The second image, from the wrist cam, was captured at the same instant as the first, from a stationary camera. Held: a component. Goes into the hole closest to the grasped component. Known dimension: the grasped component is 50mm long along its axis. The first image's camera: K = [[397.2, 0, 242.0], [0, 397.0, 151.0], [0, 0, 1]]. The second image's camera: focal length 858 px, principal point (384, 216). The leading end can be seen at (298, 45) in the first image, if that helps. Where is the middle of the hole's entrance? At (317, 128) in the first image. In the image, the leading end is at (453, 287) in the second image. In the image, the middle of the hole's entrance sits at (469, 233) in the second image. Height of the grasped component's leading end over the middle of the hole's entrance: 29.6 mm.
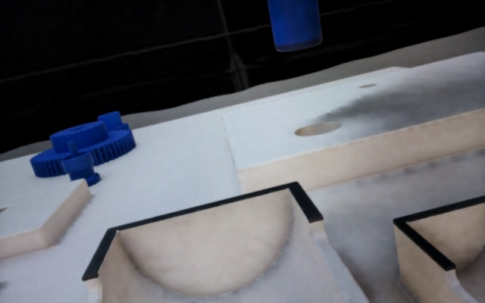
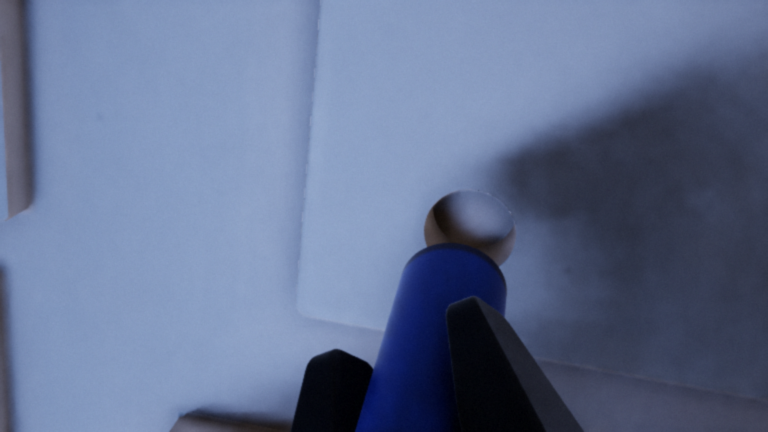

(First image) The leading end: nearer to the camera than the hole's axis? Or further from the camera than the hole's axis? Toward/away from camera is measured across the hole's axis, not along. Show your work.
The first image: leading end at (298, 45), hole at (317, 128)
The second image: leading end at (453, 287), hole at (469, 233)
Let g be the gap along the axis, d the offset away from the first image's camera, and s the offset to the right in the first image
s ≈ -1.3 mm
In the first image it looks 29.3 mm out along the axis: 0.97 g + 0.25 d = 29.3
In the second image it looks 8.5 mm out along the axis: 0.37 g - 0.91 d + 0.18 s = 8.5
Solving: g = 29.6 mm, d = 2.4 mm
So: Further
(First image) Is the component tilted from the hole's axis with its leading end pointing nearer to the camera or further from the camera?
Further
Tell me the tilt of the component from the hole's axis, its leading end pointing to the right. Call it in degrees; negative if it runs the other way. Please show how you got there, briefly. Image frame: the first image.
Leading end at (298, 45)
10 mm back along its center line: (294, 15)
If it were straight, that would be at (293, 15)
The difference has a component of 1.1 px to the right
At about 3.03 px/mm, that's 1.1 / 3.03 = 0.4 mm
Its rear end leans asin(0.4 / 10) = 2° that way, so its leading end points to the left
So: -2
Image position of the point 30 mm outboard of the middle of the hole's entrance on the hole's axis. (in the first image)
(302, 43)
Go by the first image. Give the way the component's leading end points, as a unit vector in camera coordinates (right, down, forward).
[0.20, 0.90, 0.39]
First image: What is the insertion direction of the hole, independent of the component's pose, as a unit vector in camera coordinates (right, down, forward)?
[0.22, 0.94, 0.26]
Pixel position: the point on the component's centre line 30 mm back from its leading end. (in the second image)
(426, 420)
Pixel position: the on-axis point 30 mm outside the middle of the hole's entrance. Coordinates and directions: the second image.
(455, 304)
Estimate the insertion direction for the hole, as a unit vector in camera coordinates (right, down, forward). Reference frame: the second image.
[0.17, -0.34, 0.93]
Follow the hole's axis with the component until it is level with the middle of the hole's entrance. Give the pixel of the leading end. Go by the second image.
(467, 220)
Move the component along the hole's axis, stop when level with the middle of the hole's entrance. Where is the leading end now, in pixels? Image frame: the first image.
(313, 127)
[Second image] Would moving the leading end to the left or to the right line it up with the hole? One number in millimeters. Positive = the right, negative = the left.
0.8
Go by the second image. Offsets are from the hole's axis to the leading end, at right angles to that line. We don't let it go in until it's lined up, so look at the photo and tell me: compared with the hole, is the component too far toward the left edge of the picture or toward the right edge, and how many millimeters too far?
Toward the left edge, 0.8 mm
